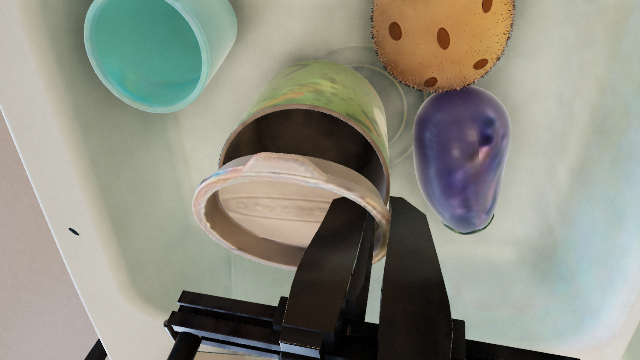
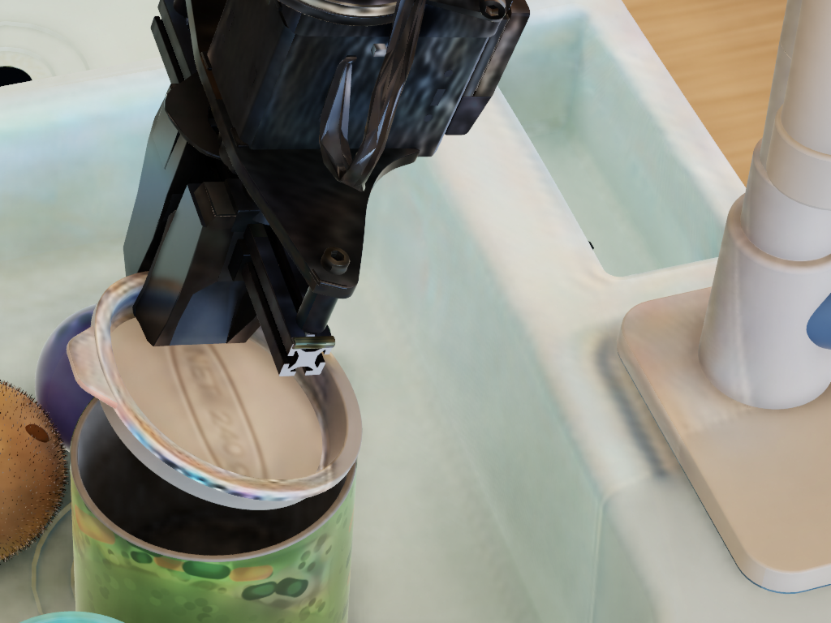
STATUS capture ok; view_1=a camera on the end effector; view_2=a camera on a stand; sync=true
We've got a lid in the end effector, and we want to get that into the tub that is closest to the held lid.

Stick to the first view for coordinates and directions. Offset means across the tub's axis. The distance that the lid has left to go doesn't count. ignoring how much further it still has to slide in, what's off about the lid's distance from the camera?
it's too close
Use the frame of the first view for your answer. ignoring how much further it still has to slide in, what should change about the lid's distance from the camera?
make it farther
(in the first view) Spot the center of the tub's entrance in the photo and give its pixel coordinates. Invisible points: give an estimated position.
[302, 186]
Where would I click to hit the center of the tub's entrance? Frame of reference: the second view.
[214, 452]
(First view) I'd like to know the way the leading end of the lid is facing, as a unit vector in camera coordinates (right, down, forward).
[0.15, -0.81, 0.57]
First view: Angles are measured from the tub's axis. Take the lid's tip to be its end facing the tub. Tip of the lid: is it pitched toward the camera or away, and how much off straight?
Toward, 23.8°
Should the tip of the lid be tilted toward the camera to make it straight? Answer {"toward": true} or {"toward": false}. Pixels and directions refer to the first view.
{"toward": false}
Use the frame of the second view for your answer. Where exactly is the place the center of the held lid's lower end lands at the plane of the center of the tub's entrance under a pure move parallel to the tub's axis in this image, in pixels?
[208, 451]
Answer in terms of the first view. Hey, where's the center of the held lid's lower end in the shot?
[297, 204]
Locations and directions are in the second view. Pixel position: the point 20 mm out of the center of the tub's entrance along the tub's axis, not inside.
[215, 389]
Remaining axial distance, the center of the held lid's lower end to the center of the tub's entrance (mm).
13.6 mm
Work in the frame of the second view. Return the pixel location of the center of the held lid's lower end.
[209, 409]
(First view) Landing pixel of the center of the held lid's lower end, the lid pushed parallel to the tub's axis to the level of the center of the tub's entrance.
[303, 183]
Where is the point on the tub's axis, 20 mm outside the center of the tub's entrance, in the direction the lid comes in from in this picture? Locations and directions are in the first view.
[292, 218]
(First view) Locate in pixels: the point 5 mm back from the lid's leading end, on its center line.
[294, 217]
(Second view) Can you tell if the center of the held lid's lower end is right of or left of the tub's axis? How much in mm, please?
1.3 mm left
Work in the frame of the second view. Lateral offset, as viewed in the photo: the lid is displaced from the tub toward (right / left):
Left
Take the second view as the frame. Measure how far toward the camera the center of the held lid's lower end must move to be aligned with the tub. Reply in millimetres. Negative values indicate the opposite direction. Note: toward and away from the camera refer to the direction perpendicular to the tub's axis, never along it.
0.2
